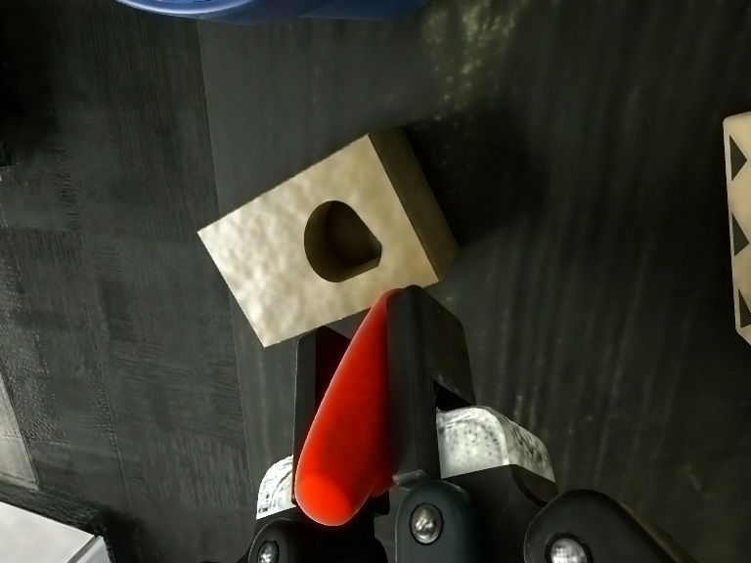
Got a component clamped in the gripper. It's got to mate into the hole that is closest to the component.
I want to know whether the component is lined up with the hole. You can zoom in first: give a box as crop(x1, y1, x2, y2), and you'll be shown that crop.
crop(200, 103, 660, 563)
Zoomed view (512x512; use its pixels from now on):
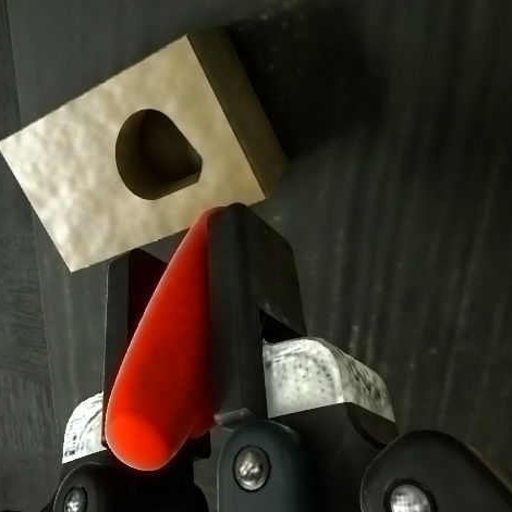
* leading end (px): (232, 248)
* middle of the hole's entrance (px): (155, 157)
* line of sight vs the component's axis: 38°
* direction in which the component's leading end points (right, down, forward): [0.30, -0.49, 0.82]
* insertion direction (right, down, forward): [0.32, -0.35, 0.88]
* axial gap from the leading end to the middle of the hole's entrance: 13.3 mm
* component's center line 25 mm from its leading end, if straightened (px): (196, 308)
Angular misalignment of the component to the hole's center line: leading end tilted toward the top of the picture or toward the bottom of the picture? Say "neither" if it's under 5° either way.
up
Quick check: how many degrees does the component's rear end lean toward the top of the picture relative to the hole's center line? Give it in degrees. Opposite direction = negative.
-9
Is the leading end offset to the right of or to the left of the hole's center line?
right
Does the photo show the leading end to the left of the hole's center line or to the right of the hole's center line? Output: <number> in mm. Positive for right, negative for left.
23.3
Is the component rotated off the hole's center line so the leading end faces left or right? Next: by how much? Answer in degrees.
1° left
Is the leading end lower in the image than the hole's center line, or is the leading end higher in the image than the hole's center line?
lower
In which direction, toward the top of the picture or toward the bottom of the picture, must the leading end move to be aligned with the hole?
up
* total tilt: 9°
